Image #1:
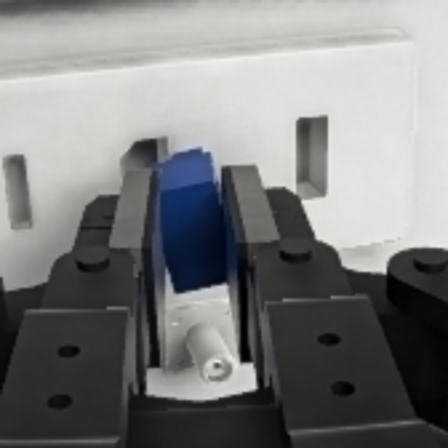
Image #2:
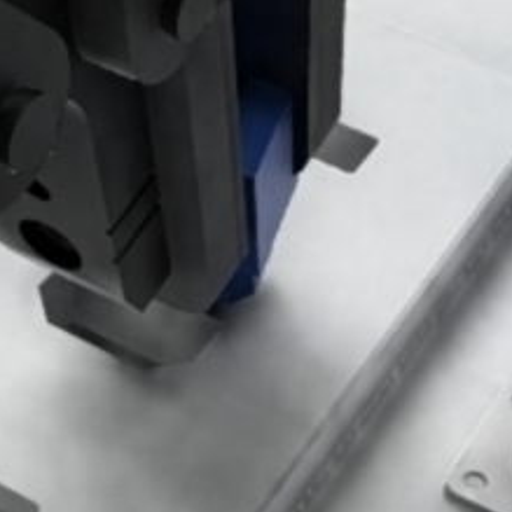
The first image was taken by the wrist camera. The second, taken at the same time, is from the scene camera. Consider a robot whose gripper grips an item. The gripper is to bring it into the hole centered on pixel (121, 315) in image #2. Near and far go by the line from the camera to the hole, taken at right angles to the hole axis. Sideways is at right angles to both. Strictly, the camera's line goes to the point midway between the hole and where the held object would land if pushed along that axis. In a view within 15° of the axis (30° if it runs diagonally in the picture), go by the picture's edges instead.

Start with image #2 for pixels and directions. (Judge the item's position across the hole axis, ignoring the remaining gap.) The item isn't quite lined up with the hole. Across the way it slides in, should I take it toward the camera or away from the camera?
toward
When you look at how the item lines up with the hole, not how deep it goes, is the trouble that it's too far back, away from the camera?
Yes
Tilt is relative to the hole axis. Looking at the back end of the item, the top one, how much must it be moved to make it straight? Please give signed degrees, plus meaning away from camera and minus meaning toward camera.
+12°
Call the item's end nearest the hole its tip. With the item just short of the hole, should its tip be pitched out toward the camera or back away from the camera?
Out toward the camera
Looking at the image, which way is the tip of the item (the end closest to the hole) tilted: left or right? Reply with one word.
right
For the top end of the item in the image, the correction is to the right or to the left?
right
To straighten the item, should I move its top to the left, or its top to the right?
Top to the right
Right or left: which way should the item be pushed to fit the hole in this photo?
It should be pushed to the left.
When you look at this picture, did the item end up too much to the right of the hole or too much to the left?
right
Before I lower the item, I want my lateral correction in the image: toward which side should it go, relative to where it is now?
The left.
